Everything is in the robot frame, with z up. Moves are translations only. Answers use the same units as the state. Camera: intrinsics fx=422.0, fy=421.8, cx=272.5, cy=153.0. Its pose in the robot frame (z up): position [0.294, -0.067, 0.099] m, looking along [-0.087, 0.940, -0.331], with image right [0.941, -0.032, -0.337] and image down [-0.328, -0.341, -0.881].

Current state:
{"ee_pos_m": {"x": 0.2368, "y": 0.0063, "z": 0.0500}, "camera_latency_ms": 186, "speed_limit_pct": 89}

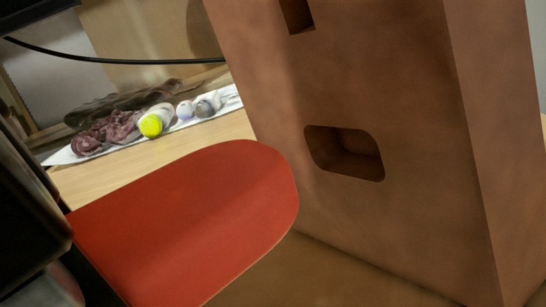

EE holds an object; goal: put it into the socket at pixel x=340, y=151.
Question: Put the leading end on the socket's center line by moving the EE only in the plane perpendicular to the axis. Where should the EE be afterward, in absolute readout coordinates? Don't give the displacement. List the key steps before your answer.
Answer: Now at {"x": 0.2368, "y": 0.0063, "z": 0.0500}
Move by {"x": -0.0067, "y": 0.0103, "z": -0.0125}
x: 0.2368 - 0.0067 = 0.2301
y: 0.0063 + 0.0103 = 0.0166
z: 0.0500 - 0.0125 = 0.0375
Answer: {"x": 0.2301, "y": 0.0166, "z": 0.0375}
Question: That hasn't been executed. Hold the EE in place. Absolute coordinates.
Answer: {"x": 0.2368, "y": 0.0063, "z": 0.0500}
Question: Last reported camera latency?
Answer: 186 ms
